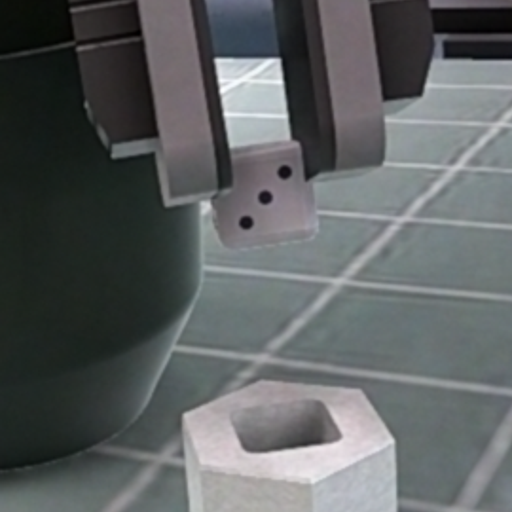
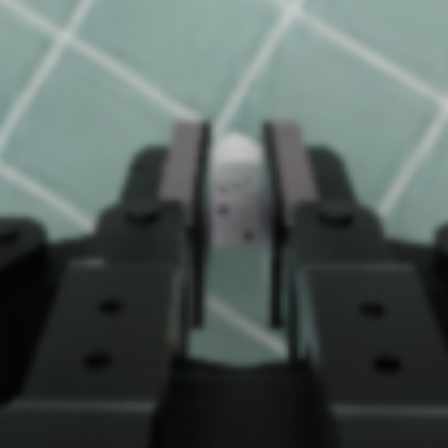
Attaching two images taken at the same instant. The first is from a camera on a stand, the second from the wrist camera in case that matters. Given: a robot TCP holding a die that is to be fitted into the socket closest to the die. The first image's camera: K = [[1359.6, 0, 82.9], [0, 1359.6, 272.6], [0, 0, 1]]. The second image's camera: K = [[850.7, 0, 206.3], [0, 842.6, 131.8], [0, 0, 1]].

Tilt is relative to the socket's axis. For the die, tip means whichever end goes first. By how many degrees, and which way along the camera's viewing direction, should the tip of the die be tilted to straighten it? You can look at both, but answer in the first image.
14° away from the camera
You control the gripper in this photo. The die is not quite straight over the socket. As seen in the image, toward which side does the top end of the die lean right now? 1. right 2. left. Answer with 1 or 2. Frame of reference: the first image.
2
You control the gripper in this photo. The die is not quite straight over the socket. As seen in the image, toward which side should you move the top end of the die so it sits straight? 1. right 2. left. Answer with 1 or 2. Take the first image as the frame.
1
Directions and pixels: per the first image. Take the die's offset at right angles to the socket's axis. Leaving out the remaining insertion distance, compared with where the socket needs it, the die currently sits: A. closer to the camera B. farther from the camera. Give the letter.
B
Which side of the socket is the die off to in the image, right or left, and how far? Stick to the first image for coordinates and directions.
Left, 0.7 mm
